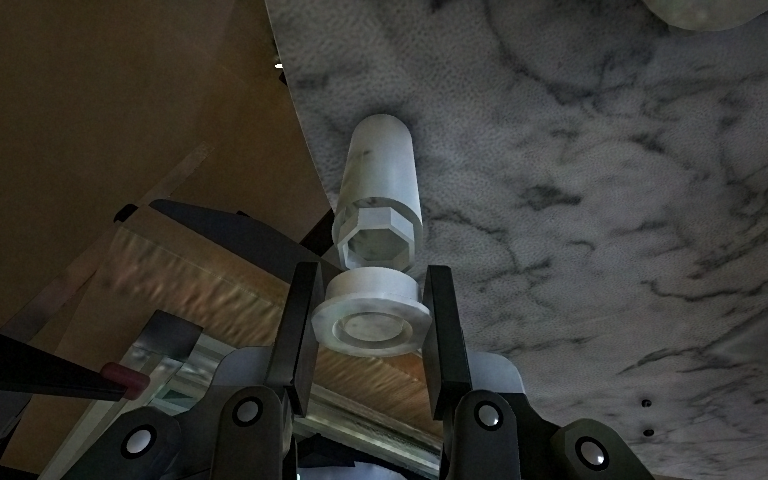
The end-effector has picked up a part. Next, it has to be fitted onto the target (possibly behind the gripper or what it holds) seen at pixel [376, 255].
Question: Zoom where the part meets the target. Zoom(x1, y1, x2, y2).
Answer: zoom(310, 210, 470, 370)
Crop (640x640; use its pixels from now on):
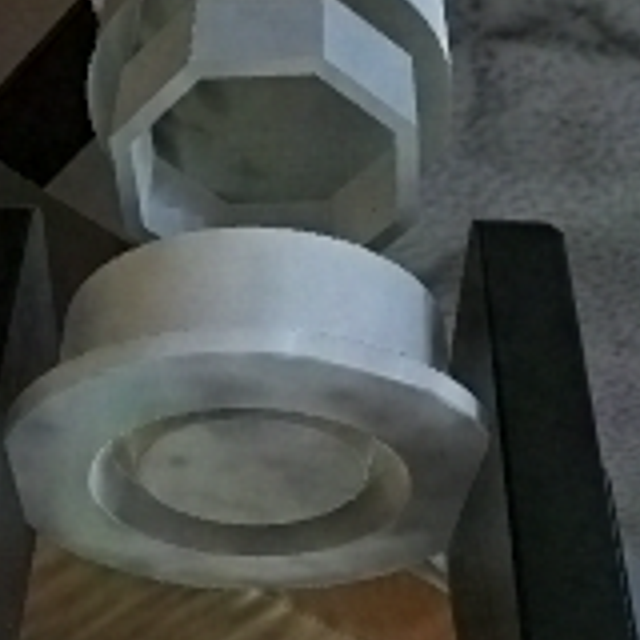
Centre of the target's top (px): (267, 181)
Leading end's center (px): (256, 338)
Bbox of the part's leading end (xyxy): [66, 224, 445, 430]
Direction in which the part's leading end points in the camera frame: [0.01, -0.76, 0.65]
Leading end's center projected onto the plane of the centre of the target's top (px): (257, 303)
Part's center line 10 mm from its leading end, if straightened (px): (251, 444)

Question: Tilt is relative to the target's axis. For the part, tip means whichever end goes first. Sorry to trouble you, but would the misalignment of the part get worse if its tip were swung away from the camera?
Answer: No

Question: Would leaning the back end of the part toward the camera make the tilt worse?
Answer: No

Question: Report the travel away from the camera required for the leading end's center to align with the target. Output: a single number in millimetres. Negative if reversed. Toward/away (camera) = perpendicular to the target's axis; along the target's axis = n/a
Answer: -12

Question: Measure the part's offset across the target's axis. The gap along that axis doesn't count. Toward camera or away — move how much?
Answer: 12 mm toward the camera.
